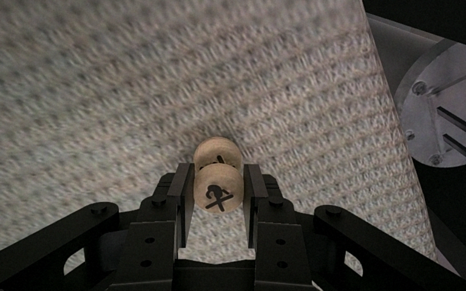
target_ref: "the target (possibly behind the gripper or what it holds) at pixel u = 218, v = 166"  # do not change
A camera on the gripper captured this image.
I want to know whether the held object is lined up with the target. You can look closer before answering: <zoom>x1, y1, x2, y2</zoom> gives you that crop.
<zoom>150, 120, 260, 230</zoom>
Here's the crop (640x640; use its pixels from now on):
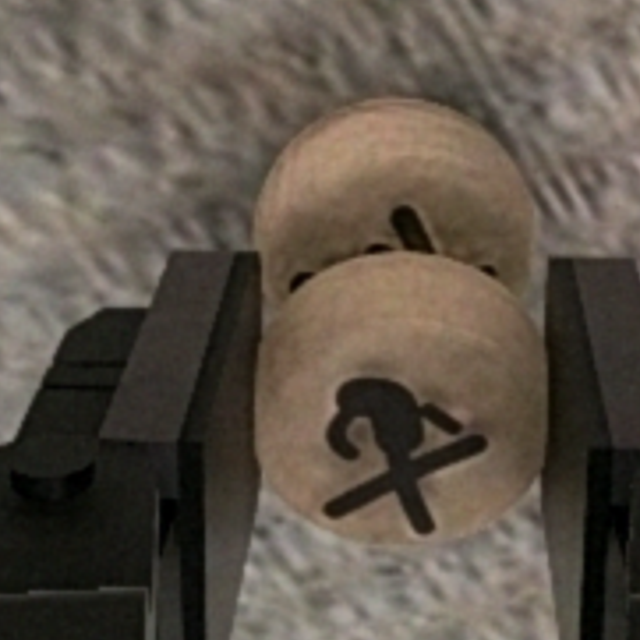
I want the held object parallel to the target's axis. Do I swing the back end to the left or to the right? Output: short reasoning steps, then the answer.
Leading end at [403, 359]
10 mm back along its center line: [400, 438]
If it were straight, that would be at [411, 433]
The difference has a component of 11.0 px to the left
At about 12.57 px/mm, that's 11.0 / 12.57 = 0.9 mm
Its back end leans asin(0.9 / 10) = 5° that way, so its leading end points to the right
Answer: right
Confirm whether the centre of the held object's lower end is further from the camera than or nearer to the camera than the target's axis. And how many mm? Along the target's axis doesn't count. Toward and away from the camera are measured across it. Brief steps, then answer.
Leading end at [403, 359], target at [398, 271]
Gap along the axis ≈ 8.3 mm
Pushed straight on, it lands at [397, 304]
Its miss has a component of 32.5 px further from the camera
Scale that way ≈ 9.54 px/mm
Offset = 32.5 / 9.54 = 3.4 mm
Answer: further, 3.4 mm
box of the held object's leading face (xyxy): [261, 244, 544, 465]
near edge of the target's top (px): [385, 153]
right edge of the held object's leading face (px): [545, 351]
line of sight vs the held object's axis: 39°
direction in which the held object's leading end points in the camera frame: [-0.02, -0.54, 0.84]
